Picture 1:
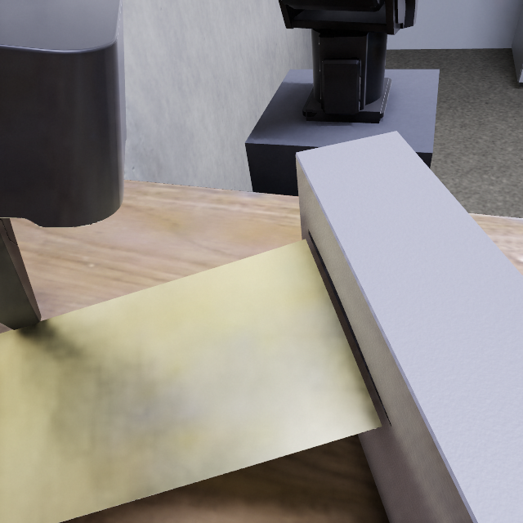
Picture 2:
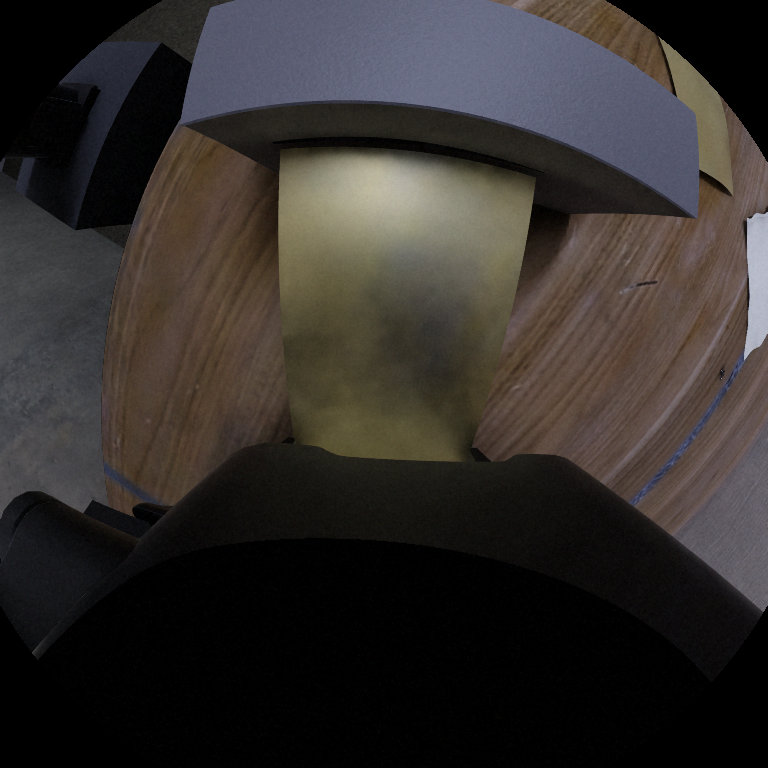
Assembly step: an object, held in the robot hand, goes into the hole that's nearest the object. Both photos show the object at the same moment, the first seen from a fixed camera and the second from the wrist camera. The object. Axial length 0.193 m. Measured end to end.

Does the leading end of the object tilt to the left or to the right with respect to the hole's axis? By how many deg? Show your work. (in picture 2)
Leading end at (413,151)
50 mm back along its center line: (398,302)
If it were straight, that would be at (398,306)
The difference has a component of 0.6 px to the left
At about 3.09 px/mm, that's 0.6 / 3.09 = 0.2 mm
Its tail end leans asin(0.2 / 50) = 0° that way
=> 0°
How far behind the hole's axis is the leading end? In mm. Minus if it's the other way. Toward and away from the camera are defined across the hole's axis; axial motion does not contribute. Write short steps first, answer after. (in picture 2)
Picture 2: leading end at (413,151), hole at (413,142)
Picture 1: leading end at (337,314), hole at (341,306)
Let g be the gap along the axis, d the offset away from picture 2's camera, and s the offset to the right in picture 2
s ≈ 0.1 mm
In picture 2 it looks 2.7 mm out along the axis: 0.95 g + 0.32 d = 2.7
In picture 1 it looks 2.1 mm across the axis (down is positive): 0.66 d + 0.75 s = 2.1
Solving: g = 1.8 mm, d = 3.1 mm
=> 3.1
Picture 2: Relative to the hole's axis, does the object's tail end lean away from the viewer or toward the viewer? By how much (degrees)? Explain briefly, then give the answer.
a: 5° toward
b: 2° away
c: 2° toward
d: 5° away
If it were straight, the object would be seen about 73° from end-on
It's seen about 78° from end-on
Its tail end leans 78 - 73 = 5° away from the viewer, so its leading end points toward the viewer
=> d
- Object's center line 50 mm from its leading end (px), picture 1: (198,356)
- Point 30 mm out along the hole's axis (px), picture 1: (255,327)
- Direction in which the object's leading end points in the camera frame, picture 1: [0.96, -0.29, -0.02]
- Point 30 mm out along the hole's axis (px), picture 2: (405,237)
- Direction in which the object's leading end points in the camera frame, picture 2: [0.08, -0.84, -0.54]
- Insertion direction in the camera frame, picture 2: [0.08, -0.89, -0.45]
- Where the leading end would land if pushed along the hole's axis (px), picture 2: (413,145)
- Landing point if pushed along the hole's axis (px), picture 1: (341,313)
